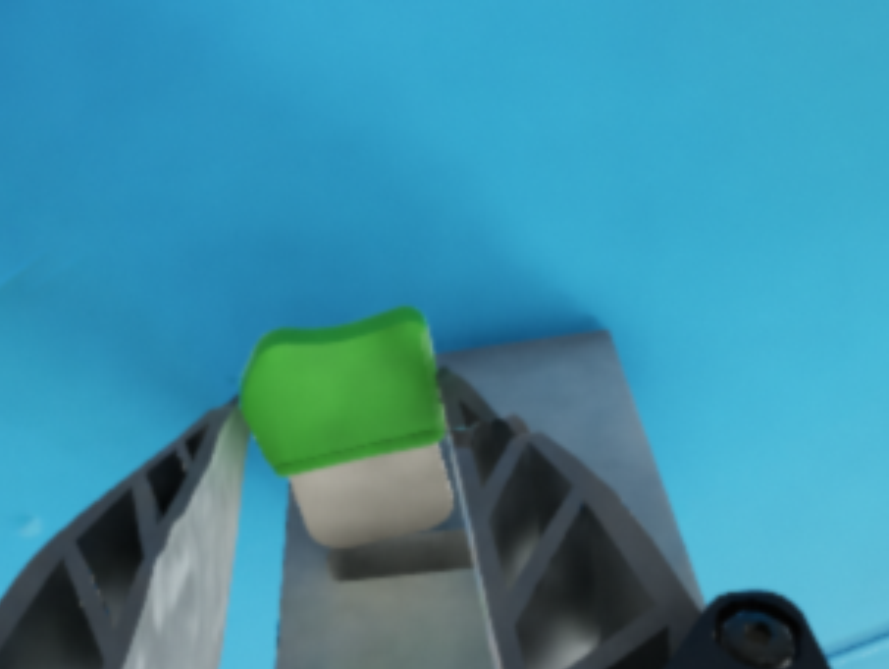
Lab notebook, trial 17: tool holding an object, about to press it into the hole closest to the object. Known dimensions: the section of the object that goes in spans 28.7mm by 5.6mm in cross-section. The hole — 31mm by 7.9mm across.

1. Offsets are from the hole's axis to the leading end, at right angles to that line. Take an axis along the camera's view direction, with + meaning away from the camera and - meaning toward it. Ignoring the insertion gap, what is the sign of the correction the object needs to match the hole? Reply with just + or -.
-
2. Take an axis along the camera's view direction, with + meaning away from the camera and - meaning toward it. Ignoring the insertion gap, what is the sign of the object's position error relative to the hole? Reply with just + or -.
+
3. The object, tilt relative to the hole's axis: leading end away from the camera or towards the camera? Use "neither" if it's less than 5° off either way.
neither
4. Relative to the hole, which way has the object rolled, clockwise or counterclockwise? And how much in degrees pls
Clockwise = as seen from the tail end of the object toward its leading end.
Counterclockwise, 6°
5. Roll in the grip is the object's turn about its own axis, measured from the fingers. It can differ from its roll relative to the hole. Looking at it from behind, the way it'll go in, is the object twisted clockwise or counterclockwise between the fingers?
counterclockwise
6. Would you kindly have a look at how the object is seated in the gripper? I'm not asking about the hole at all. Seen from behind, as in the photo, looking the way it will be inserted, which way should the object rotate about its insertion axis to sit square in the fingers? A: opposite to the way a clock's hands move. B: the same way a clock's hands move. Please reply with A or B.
B
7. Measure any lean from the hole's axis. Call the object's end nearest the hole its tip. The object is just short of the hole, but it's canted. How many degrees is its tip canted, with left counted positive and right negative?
-2°
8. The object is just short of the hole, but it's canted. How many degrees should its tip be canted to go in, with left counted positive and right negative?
+2°
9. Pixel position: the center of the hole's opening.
x=416, y=553
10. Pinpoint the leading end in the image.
x=387, y=538
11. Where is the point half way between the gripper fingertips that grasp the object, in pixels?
x=342, y=392
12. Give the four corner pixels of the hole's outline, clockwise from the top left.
x=326, y=543, x=506, y=523, x=513, y=564, x=325, y=583
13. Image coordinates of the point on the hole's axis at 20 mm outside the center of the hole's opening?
x=396, y=475
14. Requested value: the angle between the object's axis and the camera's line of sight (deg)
38°
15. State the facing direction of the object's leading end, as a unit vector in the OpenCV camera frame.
[0.24, 0.78, 0.58]
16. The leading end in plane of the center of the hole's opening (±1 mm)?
Yes
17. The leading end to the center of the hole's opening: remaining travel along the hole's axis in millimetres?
1 mm
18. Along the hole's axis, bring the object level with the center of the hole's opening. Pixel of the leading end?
x=388, y=539
